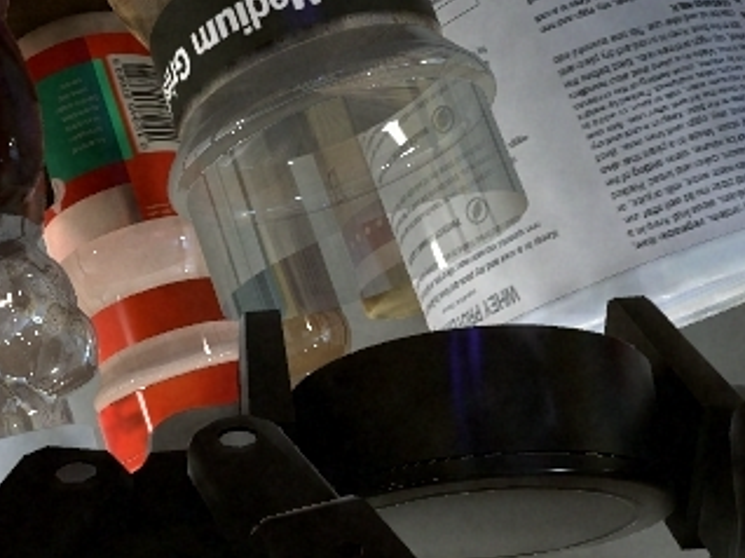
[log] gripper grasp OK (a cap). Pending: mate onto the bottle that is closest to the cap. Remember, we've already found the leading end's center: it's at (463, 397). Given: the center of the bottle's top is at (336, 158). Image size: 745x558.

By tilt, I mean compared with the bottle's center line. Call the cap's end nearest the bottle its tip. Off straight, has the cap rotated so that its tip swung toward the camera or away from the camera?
Away from the camera

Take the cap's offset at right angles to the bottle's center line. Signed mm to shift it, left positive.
5.3 mm

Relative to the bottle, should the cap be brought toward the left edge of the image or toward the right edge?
It should be brought toward the left edge.

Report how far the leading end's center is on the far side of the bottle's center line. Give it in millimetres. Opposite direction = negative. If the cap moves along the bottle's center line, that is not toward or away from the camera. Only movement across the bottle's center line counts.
2.3

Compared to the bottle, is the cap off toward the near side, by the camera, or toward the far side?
Toward the far side, 2.3 mm.

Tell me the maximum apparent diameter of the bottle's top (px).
347

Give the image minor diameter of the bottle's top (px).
112

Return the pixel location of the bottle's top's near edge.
(310, 98)

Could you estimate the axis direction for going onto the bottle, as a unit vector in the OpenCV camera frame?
[-0.32, -0.92, 0.21]

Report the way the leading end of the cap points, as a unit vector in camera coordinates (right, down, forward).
[-0.04, -0.90, 0.43]

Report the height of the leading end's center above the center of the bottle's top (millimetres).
40.1

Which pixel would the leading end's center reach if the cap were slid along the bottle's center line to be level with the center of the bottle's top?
(370, 150)
